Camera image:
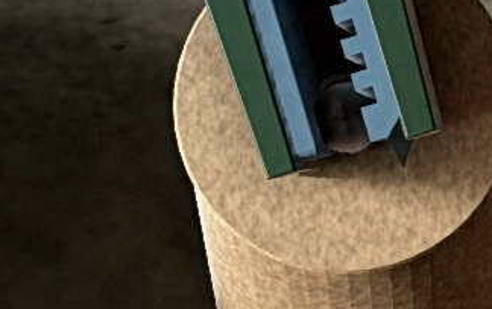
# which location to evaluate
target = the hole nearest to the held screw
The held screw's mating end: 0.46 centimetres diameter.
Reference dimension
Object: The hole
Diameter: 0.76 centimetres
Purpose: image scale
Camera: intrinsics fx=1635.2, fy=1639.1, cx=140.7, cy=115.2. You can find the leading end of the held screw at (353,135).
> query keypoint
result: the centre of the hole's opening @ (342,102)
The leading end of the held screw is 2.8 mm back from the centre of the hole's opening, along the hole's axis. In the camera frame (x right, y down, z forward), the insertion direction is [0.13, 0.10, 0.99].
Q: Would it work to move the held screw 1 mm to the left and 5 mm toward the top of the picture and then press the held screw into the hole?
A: No. Tilt the held screw's back end 3° to the right and 4° toward the bottom of the picture, pivoting on its leading end. Then make that move, and guide it straight in.
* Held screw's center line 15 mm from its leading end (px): (345,115)
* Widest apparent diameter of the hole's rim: 60 px
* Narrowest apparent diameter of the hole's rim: 58 px
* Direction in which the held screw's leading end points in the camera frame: [0.18, 0.17, 0.97]
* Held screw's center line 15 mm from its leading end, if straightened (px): (352,124)
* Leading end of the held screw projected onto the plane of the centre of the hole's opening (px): (353,137)
